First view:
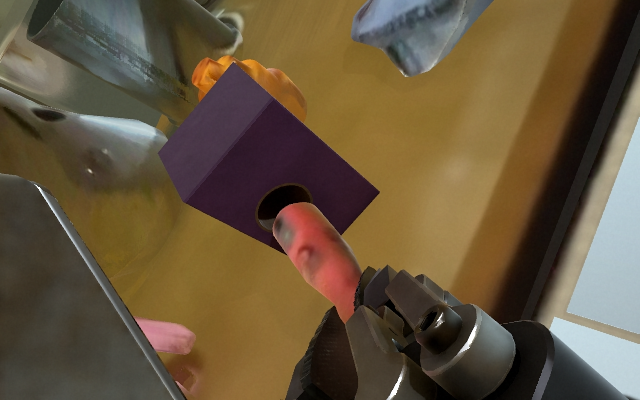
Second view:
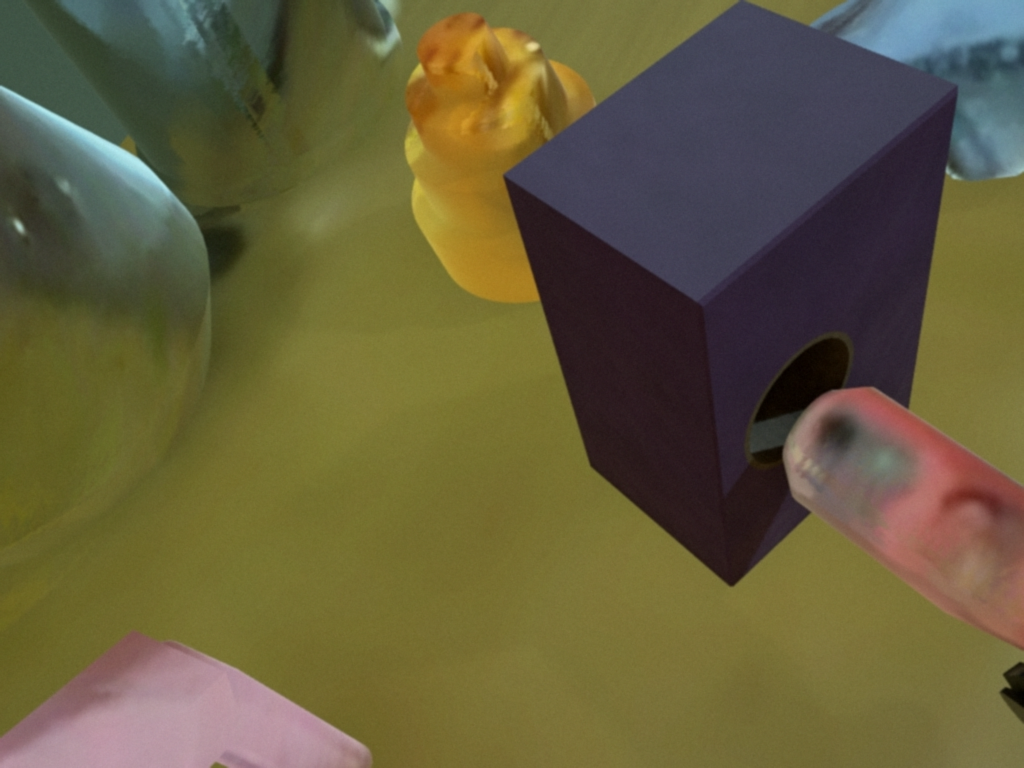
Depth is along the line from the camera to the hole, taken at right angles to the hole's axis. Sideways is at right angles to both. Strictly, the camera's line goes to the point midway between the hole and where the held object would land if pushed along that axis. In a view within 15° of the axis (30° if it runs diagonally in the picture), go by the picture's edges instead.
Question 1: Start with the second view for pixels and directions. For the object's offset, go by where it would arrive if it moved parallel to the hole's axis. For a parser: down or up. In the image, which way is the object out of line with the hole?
down

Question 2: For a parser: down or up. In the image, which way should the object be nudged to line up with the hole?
up

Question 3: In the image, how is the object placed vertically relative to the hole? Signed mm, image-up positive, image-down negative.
-2 mm

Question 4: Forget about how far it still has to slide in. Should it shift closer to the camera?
Yes

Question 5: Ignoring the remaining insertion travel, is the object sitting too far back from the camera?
Yes.
